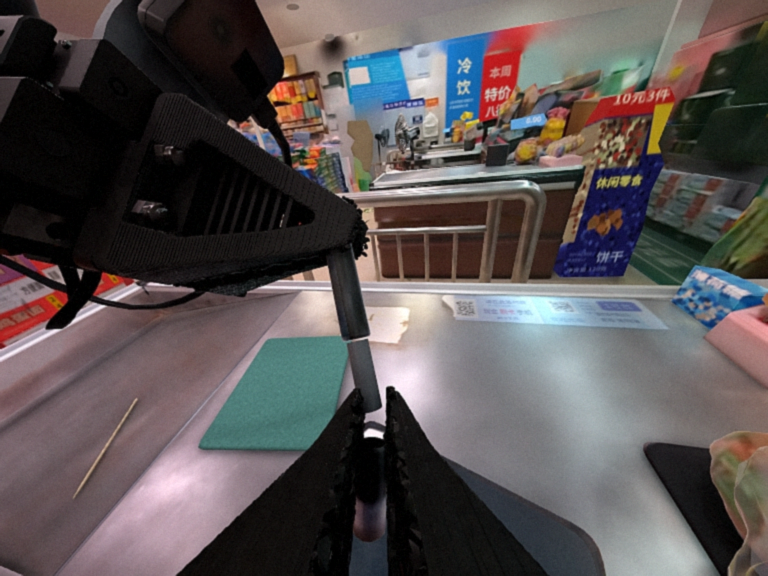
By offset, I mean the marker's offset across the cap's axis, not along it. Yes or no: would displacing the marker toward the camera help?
No

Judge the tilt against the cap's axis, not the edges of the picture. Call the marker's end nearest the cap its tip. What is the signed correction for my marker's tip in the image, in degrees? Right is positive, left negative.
-15°

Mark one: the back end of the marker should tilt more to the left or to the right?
right

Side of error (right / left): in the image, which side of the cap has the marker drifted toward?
Left
